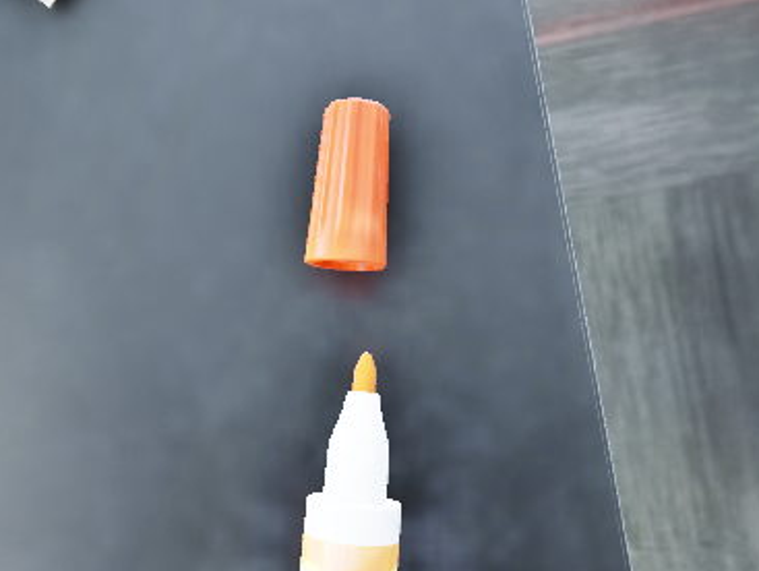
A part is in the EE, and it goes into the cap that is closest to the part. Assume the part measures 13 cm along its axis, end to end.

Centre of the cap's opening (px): [344, 265]
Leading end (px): [366, 352]
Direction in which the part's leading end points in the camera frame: [0.09, -0.99, 0.07]
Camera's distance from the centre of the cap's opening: 11.6 cm
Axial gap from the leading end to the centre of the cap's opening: 15.0 mm
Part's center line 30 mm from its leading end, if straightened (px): [353, 525]
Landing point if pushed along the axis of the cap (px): [374, 264]
